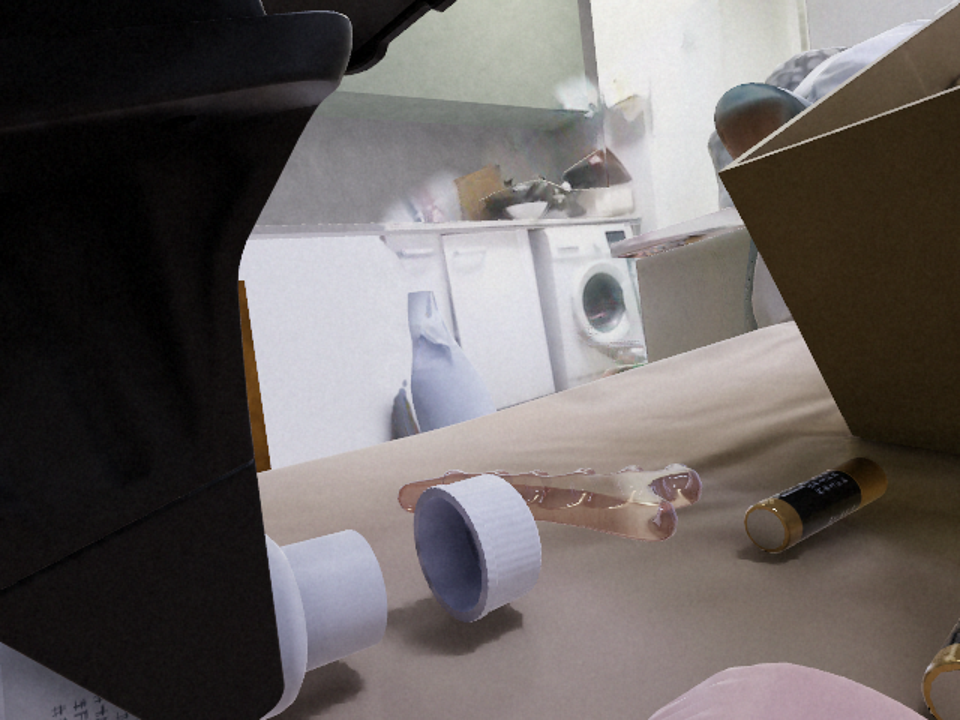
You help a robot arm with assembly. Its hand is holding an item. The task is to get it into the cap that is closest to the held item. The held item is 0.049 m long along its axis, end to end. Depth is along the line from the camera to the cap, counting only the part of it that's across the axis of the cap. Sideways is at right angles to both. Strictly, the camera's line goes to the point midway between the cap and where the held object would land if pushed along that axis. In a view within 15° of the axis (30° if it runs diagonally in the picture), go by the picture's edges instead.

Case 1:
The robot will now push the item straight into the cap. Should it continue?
No. Swing the item's rear end 3 degrees down in the image and 4 degrees away from the camera, pivoting on its leading end. Then push it straight in.

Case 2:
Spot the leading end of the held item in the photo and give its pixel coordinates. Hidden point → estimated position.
[358, 587]

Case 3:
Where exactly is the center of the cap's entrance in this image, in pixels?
[447, 553]

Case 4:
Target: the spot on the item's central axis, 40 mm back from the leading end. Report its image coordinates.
[78, 675]

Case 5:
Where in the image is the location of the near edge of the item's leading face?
[383, 578]

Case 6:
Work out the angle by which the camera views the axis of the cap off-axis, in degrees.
62 degrees

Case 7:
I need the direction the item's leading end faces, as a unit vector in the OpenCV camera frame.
[0.79, -0.07, 0.61]

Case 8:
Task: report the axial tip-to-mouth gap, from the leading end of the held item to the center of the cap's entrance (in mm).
17.8 mm

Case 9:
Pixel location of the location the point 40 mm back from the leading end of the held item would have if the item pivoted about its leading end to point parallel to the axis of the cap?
[80, 690]

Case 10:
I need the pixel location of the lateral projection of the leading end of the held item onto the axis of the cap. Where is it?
[358, 586]

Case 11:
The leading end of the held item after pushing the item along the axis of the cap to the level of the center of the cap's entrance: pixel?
[447, 554]
